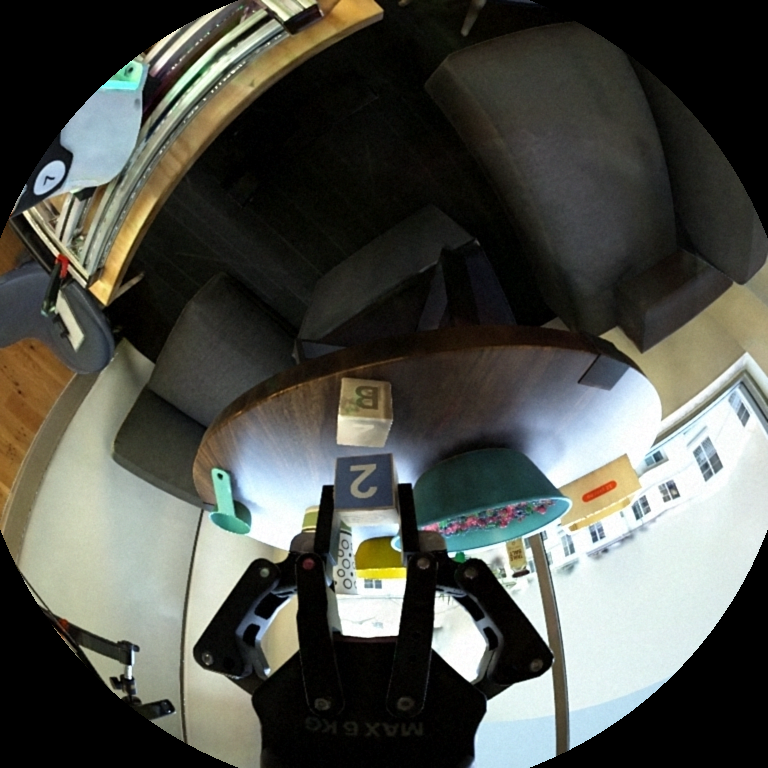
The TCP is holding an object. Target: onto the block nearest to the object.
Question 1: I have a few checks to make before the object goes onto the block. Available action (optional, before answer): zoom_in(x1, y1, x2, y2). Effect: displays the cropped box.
zoom_in(270, 380, 450, 560)
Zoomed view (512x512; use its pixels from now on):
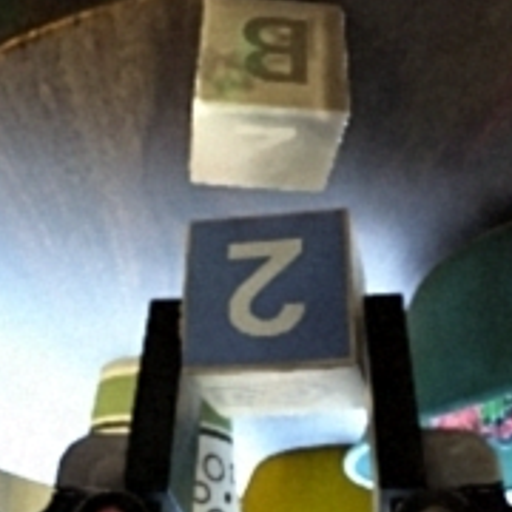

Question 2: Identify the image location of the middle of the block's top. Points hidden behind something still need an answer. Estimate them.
[264, 151]

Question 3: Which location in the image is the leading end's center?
[281, 248]

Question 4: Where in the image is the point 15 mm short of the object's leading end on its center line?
[281, 320]

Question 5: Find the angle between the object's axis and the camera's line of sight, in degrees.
63

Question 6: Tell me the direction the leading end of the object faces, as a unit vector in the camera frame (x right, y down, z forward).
[-0.03, -0.72, 0.69]

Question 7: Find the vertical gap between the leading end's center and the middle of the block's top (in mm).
20.1

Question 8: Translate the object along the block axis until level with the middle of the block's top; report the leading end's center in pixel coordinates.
[280, 161]

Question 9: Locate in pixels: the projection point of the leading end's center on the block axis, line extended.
[263, 239]

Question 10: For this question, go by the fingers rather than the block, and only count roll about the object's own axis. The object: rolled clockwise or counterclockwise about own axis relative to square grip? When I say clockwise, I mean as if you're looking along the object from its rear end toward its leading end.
counterclockwise

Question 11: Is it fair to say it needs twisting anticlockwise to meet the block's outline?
No

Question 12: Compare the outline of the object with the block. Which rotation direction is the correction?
Clockwise

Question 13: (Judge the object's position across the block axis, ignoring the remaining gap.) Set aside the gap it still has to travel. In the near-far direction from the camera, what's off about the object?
It's too far from the camera.

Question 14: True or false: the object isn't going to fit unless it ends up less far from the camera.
True

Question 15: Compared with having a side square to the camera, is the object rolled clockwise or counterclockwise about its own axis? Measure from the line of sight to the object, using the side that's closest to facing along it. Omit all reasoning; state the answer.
counterclockwise

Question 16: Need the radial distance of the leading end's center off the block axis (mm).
5.0
